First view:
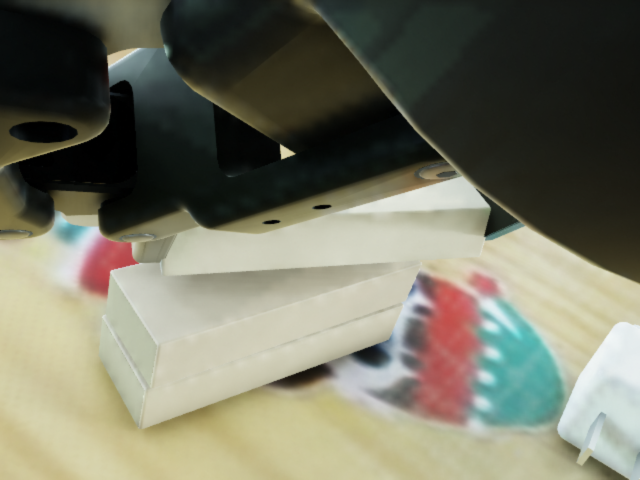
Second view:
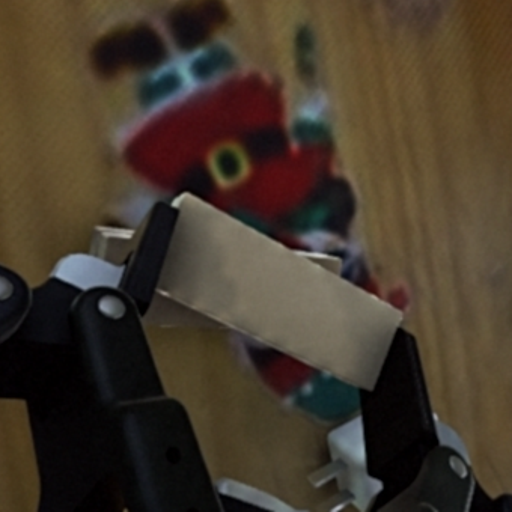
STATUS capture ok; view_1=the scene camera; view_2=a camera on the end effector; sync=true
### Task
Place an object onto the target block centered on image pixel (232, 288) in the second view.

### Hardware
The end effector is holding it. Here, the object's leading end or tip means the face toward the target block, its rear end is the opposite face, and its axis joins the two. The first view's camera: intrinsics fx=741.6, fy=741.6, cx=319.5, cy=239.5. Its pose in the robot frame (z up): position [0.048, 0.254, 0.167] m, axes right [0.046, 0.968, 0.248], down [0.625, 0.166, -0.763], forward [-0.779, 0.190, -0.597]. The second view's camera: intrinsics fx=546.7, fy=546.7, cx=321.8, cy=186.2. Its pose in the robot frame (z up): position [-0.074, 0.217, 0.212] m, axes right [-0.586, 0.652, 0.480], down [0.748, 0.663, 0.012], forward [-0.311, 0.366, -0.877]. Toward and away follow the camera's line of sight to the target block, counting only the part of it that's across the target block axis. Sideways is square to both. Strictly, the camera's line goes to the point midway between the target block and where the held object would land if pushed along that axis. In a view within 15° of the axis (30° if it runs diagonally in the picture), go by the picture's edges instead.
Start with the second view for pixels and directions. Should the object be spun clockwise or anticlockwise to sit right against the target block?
anticlockwise

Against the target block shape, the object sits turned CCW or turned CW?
CW

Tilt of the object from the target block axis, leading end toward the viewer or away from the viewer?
Away

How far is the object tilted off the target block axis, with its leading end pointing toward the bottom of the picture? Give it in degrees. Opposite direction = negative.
7

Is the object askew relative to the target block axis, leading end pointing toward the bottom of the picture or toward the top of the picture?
Down

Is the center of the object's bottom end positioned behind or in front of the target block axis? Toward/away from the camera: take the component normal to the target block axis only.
Behind

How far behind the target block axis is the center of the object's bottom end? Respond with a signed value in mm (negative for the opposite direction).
8
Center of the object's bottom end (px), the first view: (317, 236)
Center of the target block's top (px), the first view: (280, 265)
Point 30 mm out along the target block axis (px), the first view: (310, 161)
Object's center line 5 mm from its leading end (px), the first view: (319, 218)
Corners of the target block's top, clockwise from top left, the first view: (107, 268), (367, 207), (425, 263), (158, 347)
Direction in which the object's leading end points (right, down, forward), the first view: [-0.11, 0.83, 0.55]
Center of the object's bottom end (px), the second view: (267, 295)
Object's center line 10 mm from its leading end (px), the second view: (279, 297)
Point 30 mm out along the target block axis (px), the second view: (271, 308)
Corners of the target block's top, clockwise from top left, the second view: (106, 234), (344, 258), (334, 331), (91, 326)
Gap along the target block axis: 7 mm
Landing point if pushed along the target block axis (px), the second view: (258, 291)
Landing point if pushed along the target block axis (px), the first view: (309, 259)
